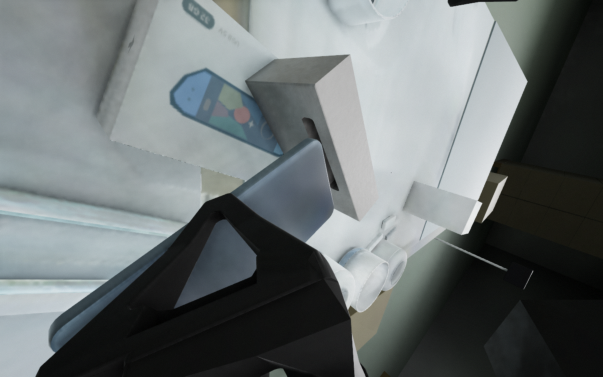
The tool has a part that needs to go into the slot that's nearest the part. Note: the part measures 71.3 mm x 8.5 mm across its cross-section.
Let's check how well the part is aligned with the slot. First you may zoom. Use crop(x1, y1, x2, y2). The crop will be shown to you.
crop(90, 50, 400, 360)
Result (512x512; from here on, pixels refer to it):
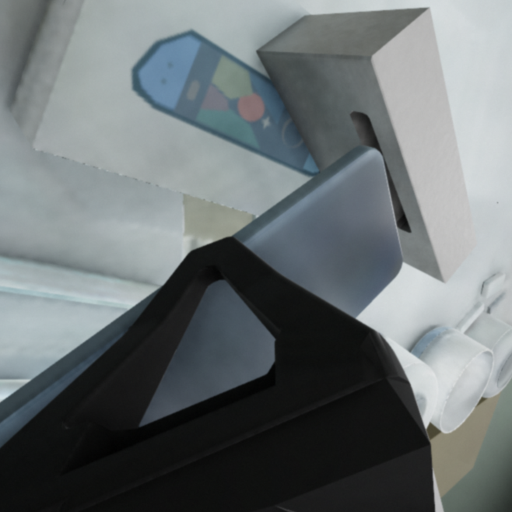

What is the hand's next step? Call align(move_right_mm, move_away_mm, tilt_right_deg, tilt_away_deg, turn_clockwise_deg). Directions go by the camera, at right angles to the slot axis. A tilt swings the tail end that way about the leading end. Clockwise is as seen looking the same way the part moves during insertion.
align(-11.3, 6.8, 5, 8, -1)

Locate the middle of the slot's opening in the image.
[383, 179]

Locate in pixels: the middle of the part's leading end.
[389, 209]

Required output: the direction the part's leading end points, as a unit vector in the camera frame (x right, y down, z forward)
[0.68, -0.58, 0.45]

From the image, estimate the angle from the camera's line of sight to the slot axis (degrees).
63

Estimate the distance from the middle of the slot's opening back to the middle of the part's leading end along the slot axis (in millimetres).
13

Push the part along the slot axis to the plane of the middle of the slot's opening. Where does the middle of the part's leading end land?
[406, 191]
